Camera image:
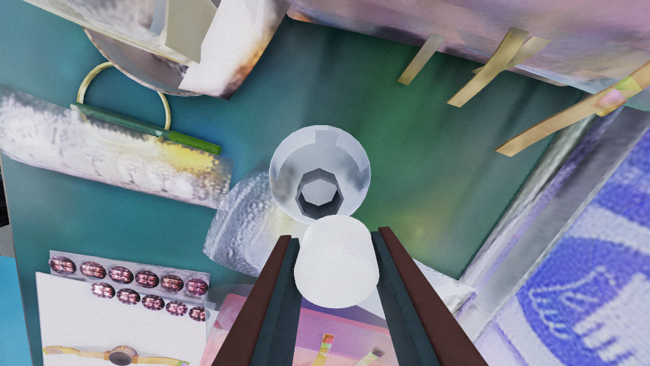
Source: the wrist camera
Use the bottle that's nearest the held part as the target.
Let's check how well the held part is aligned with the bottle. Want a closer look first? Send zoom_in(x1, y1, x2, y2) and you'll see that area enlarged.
zoom_in(250, 150, 410, 310)
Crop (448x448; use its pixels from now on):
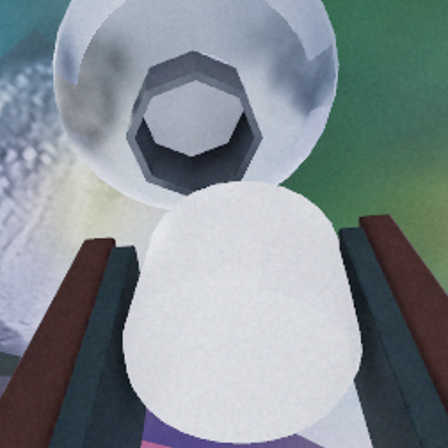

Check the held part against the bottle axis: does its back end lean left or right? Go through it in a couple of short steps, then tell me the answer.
Leading end at [243, 261]
10 mm back along its center line: [246, 316]
If it were straight, that would be at [252, 310]
The difference has a component of 7.3 px left
At about 7.8 px/mm, that's 7.3 / 7.8 = 0.9 mm
Its back end leans asin(0.9 / 10) = 5° that way, so its leading end points right
Final answer: left

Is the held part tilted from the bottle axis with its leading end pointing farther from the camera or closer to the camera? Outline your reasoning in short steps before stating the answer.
Leading end at [243, 261]
10 mm back along its center line: [246, 316]
If it were straight, that would be at [252, 310]
The difference has a component of 5.7 px farther from the camera
At about 6.34 px/mm, that's 5.7 / 6.34 = 0.9 mm
Its back end leans asin(0.9 / 10) = 5° that way, so its leading end points closer to the camera
Final answer: closer

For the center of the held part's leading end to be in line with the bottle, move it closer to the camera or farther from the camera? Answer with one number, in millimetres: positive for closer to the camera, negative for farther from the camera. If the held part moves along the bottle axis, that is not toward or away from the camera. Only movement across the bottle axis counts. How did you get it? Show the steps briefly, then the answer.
Leading end at [243, 261], bottle at [195, 137]
Gap along the axis ≈ 18.8 mm
Pushed straight on, it lands at [230, 197]
Its miss has a component of 64.5 px farther from the camera
Scale that way ≈ 5.14 px/mm
Offset = 64.5 / 5.14 = 12.5 mm
Final answer: 12.5

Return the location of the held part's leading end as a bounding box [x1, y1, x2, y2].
[147, 181, 339, 331]

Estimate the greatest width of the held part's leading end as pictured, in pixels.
192 px

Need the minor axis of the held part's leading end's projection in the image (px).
150 px

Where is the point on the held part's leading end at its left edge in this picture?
[148, 270]

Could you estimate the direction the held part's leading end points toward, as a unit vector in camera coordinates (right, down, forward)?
[0.02, -0.41, 0.91]

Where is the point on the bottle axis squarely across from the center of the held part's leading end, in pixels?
[200, 190]
